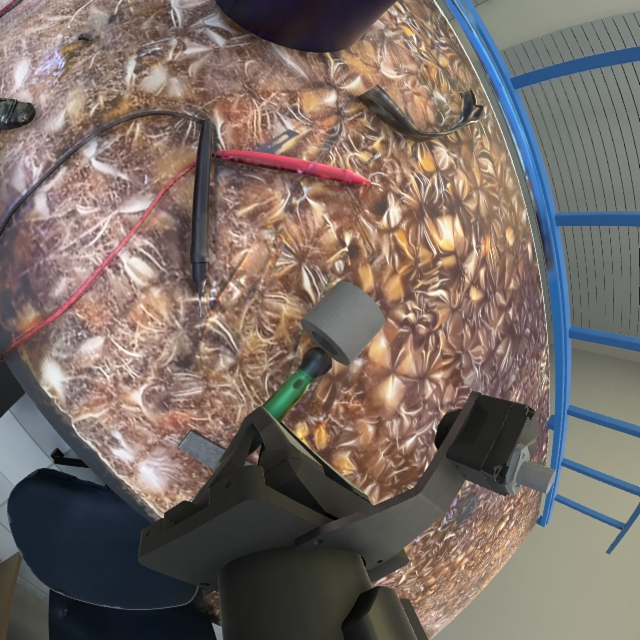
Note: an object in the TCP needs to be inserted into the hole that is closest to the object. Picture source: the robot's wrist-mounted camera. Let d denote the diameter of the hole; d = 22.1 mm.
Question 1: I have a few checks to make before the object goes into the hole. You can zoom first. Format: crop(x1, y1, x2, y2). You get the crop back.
crop(250, 320, 370, 440)
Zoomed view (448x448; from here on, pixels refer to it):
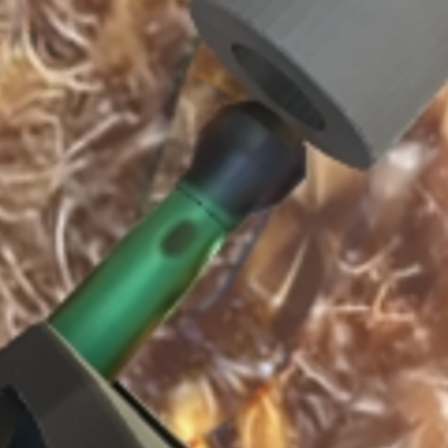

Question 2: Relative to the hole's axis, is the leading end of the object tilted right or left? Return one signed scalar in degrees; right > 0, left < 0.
-2

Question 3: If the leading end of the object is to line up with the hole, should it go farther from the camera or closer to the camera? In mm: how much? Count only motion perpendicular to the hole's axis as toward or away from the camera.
Hard to tell from this view: somewhere between 1.0 mm closer and 12.0 mm farther. I'd look again from closer, or from another side.
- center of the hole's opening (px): [278, 87]
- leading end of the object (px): [277, 124]
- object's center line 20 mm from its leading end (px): [200, 212]
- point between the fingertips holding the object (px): [52, 375]
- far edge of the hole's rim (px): [269, 97]
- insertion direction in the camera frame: [0.67, -0.70, 0.26]
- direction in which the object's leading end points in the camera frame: [0.64, -0.71, 0.28]
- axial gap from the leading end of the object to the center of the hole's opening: 5.6 mm
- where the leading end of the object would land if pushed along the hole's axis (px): [298, 101]
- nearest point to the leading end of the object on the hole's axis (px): [256, 110]
